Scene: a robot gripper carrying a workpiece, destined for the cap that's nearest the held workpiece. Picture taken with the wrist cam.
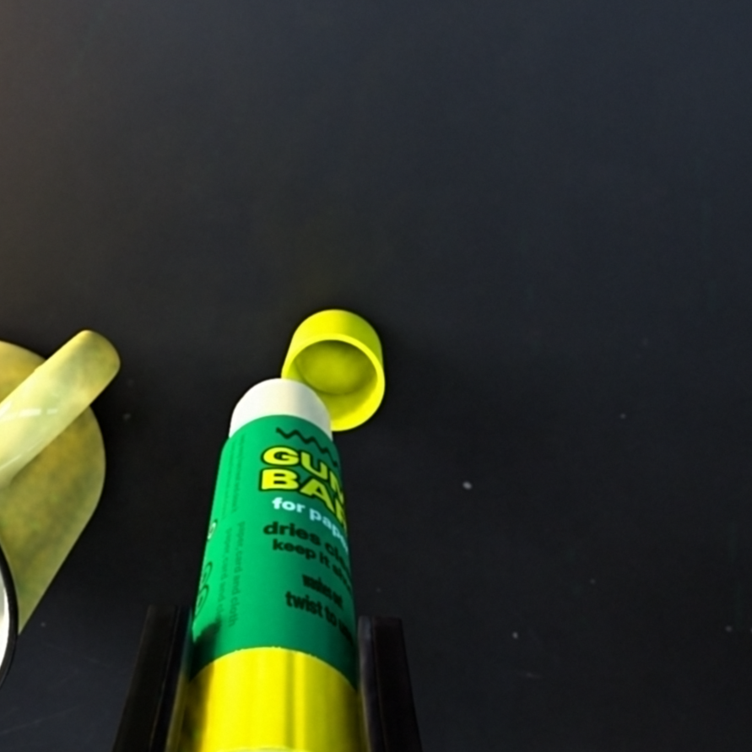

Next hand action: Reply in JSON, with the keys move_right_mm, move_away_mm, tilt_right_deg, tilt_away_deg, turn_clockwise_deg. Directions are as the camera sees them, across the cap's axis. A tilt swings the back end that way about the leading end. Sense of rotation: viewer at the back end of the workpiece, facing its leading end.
{"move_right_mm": 12.4, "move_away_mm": -5.9, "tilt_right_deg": -6, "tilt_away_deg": -5, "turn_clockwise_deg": 0}
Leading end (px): (281,417)
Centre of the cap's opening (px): (332,383)
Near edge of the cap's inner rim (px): (341,339)
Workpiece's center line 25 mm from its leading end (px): (279,469)
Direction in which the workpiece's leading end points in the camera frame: [0.04, -0.32, 0.95]
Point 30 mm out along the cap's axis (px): (327,425)
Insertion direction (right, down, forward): [0.13, -0.21, 0.97]
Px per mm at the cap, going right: 3.4
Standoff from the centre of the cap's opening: 18 mm
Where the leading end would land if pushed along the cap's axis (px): (288,392)
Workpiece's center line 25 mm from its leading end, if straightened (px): (270,459)
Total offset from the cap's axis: 14 mm
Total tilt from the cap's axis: 8 degrees
